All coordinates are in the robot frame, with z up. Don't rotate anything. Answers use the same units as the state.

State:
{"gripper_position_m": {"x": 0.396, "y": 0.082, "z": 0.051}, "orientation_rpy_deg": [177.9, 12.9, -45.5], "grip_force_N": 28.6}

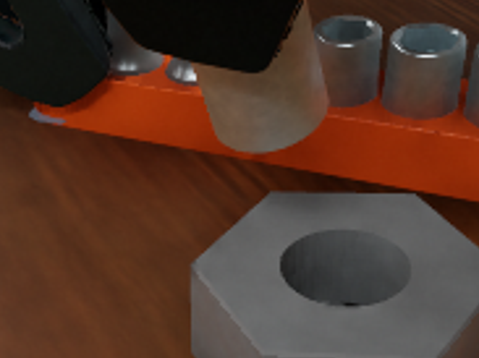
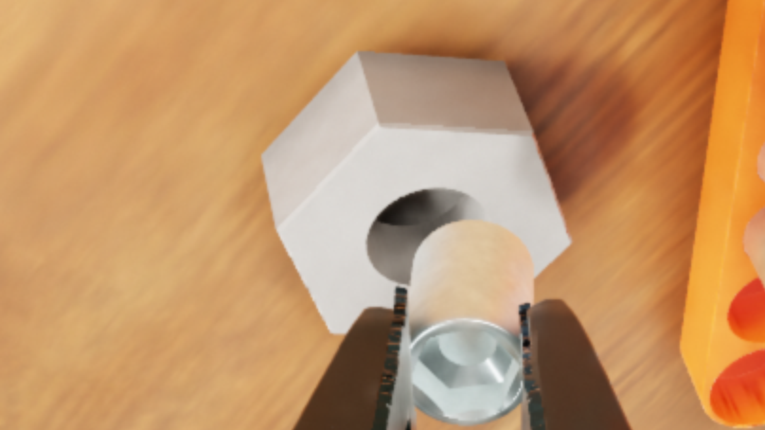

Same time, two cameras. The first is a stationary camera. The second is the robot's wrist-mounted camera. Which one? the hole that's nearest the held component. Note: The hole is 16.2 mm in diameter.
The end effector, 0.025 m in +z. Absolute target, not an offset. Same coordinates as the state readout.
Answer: {"x": 0.396, "y": 0.082, "z": 0.076}
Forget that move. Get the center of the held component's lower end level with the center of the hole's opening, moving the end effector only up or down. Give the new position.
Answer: {"x": 0.396, "y": 0.082, "z": 0.032}
